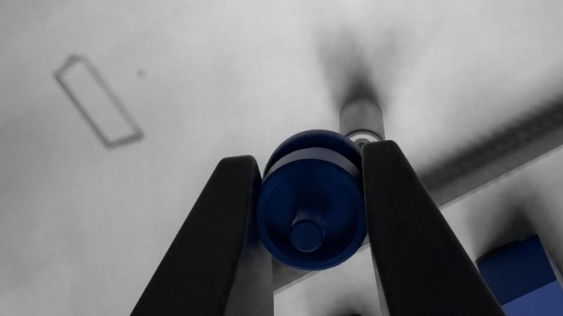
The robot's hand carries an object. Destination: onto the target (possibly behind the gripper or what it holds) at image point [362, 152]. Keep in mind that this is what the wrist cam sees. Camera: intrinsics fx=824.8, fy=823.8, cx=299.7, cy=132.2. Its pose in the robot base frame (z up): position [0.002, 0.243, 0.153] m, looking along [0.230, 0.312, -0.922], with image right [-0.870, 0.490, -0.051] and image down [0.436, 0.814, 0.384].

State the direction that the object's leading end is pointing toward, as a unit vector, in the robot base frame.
[0.07, 0.19, -0.98]
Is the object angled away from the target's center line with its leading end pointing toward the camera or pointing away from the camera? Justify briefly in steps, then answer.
Leading end at (319, 182)
20 mm back along its center line: (307, 229)
If it were straight, that would be at (313, 263)
The difference has a component of 31.5 px toward the camera
At about 8.02 px/mm, that's 31.5 / 8.02 = 3.9 mm
Its back end leans asin(3.9 / 20) = 11° that way, so its leading end points away from the camera
Answer: away
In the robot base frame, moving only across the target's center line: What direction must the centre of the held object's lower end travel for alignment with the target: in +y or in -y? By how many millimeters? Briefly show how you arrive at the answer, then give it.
Move right ≈ 6.4 mm, along [-0.88, 0.48, 0.00]
Move away from the camera ≈ 10.1 mm, along [0.48, 0.88, 0.00]
y: 6.4 × 0.48 + 10.1 × 0.88 = 12.0 mm
Answer: +y, 12.0 mm
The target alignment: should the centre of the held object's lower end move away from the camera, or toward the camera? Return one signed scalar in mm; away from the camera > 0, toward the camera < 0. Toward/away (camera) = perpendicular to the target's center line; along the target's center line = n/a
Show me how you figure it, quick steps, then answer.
Leading end at (319, 182), target at (362, 152)
Gap along the axis ≈ 32.4 mm
Pushed straight on, it lands at (324, 97)
Its miss has a component of 54.8 px toward the camera
Scale that way ≈ 5.45 px/mm
Offset = 54.8 / 5.45 = 10.1 mm
Answer: 10.1
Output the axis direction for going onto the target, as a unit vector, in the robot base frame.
[0.00, 0.00, -1.00]
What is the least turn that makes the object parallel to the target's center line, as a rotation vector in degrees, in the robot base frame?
[-11, 4, 0]
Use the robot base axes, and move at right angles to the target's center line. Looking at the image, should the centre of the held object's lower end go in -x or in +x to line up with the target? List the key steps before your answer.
Move right ≈ 6.4 mm, along [-0.88, 0.48, 0.00]
Move away from the camera ≈ 10.1 mm, along [0.48, 0.88, 0.00]
x: 6.4 × -0.88 + 10.1 × 0.48 = -0.8 mm
Answer: -x
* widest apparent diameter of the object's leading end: 110 px
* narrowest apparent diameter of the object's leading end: 106 px
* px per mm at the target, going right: 5.8
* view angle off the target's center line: 24°
